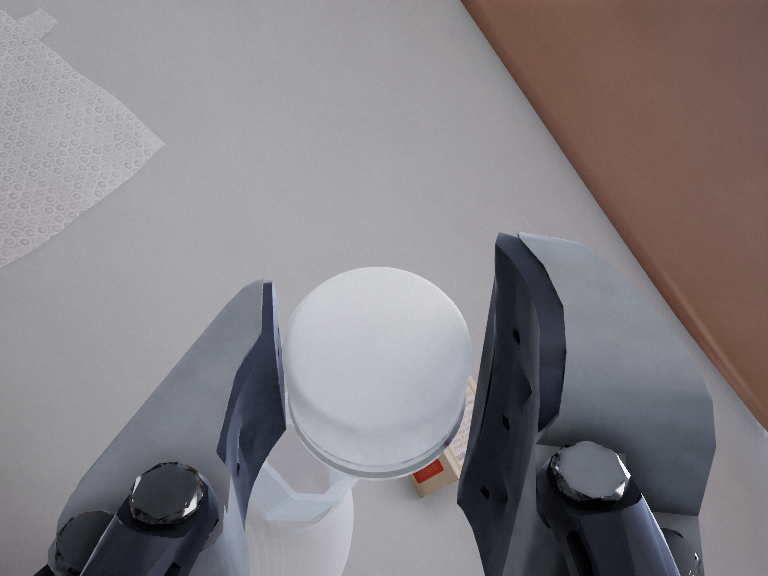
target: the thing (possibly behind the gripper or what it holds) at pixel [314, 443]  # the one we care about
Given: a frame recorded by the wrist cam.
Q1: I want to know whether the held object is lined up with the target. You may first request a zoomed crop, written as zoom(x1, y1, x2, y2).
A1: zoom(150, 200, 520, 570)
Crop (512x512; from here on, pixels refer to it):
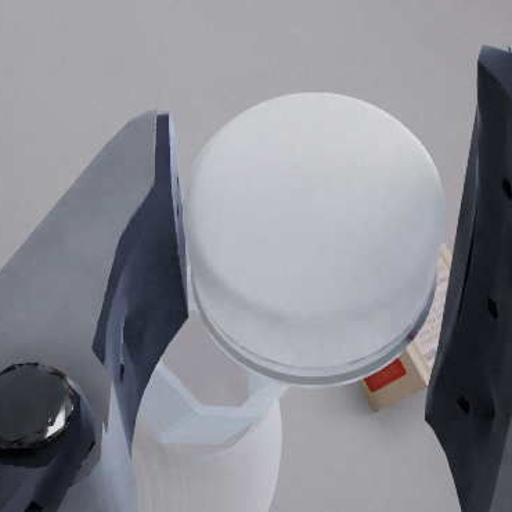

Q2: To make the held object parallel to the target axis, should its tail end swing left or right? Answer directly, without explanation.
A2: right

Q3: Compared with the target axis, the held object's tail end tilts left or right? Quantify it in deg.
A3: left, 26 degrees

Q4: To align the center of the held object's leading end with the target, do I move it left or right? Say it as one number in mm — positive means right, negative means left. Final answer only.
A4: -0.3
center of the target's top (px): [228, 336]
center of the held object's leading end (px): [314, 267]
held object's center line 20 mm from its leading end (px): [312, 200]
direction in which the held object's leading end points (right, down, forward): [0.00, 0.51, 0.86]

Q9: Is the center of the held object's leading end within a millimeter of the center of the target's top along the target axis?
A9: no
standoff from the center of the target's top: 30.2 mm
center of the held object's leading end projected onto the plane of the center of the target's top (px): [229, 336]
